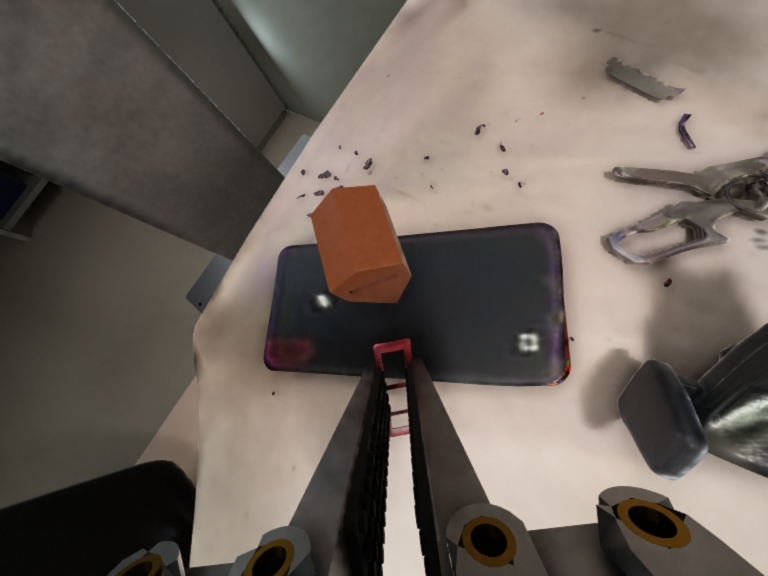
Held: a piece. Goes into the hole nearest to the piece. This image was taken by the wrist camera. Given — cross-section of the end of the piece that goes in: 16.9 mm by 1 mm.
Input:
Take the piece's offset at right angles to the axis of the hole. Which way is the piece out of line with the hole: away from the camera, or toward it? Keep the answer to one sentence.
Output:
It is out of line away from the camera.
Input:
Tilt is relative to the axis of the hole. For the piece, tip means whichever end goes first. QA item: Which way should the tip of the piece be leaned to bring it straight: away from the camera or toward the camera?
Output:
The tip should be leaned 13.8° away from the camera.
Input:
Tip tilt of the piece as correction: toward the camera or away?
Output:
As correction, the tip should be tilted 13.8° away from the camera.
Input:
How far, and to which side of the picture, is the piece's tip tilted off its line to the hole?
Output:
6.6° to the right
